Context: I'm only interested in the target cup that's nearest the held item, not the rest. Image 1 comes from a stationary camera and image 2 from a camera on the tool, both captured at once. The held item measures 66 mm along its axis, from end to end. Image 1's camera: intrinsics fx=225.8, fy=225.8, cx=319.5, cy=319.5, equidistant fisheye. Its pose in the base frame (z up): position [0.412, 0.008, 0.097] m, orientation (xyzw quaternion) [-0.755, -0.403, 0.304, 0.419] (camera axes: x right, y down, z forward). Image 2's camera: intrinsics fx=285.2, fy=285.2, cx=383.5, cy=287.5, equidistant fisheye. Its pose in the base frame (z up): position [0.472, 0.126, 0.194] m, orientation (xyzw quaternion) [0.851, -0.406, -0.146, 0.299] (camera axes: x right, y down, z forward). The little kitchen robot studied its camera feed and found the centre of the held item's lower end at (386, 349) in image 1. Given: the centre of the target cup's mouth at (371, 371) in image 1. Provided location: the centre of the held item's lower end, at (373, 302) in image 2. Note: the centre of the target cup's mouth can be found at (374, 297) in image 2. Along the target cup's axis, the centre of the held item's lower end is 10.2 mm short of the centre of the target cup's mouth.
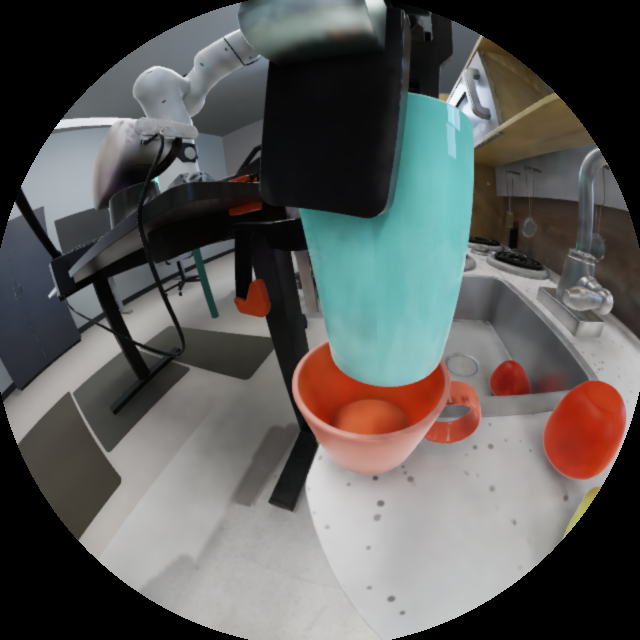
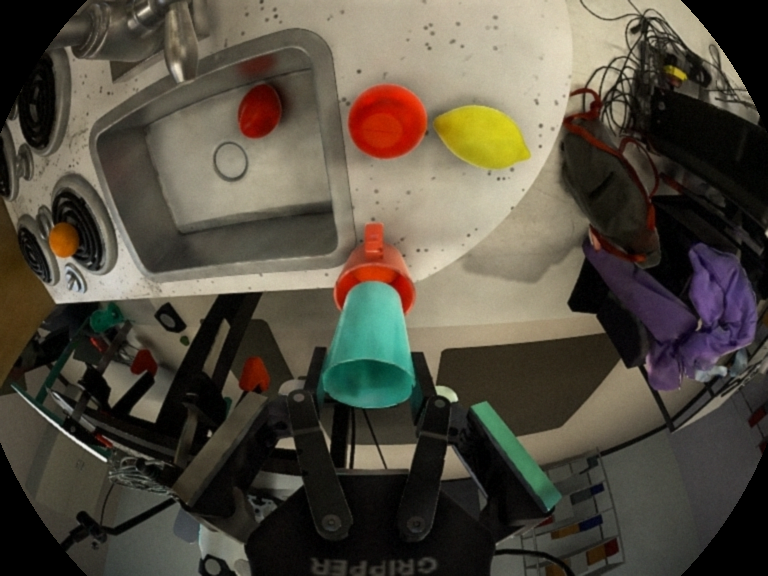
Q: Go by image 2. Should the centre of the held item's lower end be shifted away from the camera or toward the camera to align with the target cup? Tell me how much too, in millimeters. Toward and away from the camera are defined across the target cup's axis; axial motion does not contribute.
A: Away, 5.0 mm

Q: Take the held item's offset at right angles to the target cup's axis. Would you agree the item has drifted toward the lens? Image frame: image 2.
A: Yes

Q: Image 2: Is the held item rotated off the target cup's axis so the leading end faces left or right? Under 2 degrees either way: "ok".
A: ok

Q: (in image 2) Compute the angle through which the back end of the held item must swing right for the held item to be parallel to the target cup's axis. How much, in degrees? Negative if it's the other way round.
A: 0

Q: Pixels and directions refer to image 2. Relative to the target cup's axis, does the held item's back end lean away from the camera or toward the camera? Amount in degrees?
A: 0 degrees
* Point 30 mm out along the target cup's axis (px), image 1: (371, 293)
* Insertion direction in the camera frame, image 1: [0.12, 0.88, 0.46]
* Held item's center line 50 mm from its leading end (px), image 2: (369, 362)
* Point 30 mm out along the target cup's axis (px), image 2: (373, 328)
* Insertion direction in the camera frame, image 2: [0.01, -0.63, 0.78]
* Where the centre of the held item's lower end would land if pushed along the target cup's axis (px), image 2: (373, 292)
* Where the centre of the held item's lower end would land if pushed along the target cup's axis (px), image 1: (385, 372)

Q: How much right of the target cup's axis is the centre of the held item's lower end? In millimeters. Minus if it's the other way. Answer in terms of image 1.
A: 5.0

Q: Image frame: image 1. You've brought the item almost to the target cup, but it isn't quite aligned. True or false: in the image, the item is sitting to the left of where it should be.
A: False
